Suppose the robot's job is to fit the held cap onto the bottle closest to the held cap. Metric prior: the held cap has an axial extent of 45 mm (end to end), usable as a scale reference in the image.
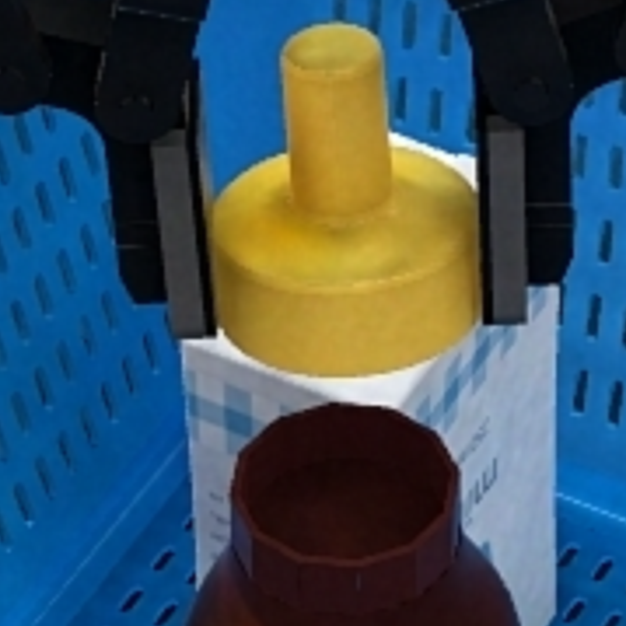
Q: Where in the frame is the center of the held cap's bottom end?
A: (351, 303)

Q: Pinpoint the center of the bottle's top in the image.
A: (344, 483)

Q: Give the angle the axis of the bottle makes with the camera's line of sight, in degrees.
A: 44

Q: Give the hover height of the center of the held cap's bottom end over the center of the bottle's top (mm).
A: 20

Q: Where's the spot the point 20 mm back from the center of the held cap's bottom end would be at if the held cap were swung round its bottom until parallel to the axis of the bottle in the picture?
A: (348, 204)

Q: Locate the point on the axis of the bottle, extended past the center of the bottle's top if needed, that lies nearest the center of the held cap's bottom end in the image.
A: (342, 387)

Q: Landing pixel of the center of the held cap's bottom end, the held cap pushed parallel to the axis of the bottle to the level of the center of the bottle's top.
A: (353, 398)

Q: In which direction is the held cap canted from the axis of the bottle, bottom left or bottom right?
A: Right

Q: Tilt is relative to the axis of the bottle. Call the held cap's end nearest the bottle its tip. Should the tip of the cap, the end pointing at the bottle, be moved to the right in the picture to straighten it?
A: No

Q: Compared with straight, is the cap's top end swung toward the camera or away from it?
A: The top end is swung away from the camera.

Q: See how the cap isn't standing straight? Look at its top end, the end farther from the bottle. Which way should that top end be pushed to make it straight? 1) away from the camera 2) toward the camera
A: 2

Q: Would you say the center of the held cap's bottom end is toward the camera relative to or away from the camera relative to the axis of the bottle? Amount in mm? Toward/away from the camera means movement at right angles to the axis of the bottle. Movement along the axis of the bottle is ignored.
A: 18 mm away

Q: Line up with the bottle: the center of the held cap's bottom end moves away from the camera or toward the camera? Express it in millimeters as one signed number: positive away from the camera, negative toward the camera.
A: -18
